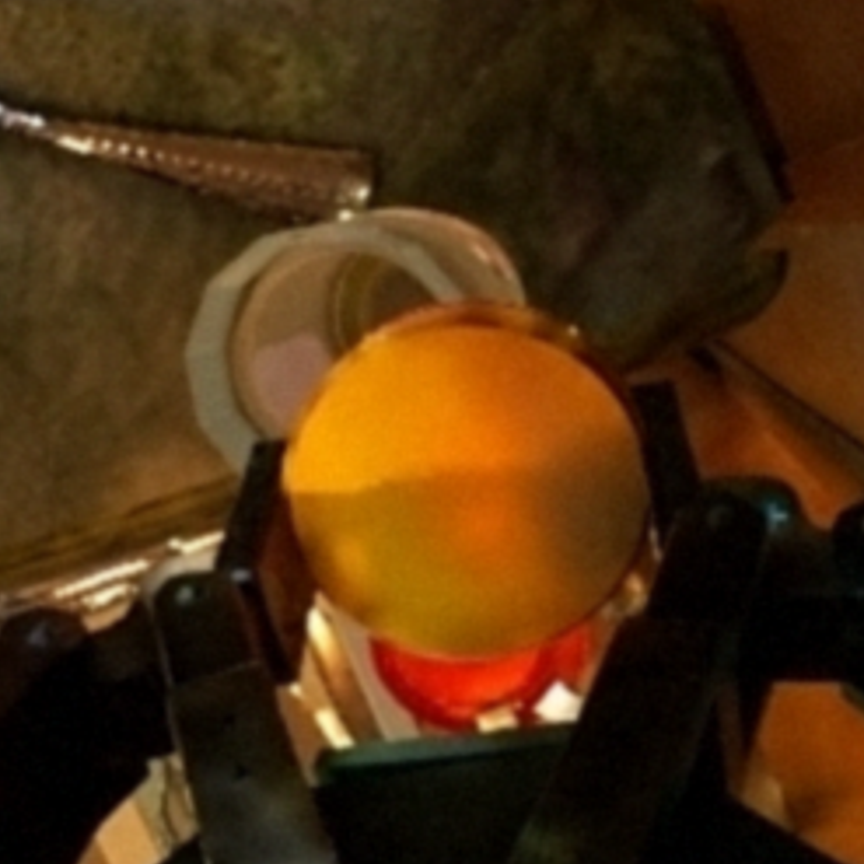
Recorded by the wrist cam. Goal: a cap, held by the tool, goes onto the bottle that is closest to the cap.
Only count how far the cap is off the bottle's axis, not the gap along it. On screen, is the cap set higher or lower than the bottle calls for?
lower

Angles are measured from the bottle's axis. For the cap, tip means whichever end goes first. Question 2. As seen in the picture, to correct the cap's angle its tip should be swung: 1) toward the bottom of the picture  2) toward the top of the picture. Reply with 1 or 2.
1

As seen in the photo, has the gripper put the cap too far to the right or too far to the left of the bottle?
It has put it too far to the right.

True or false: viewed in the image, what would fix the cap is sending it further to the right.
False
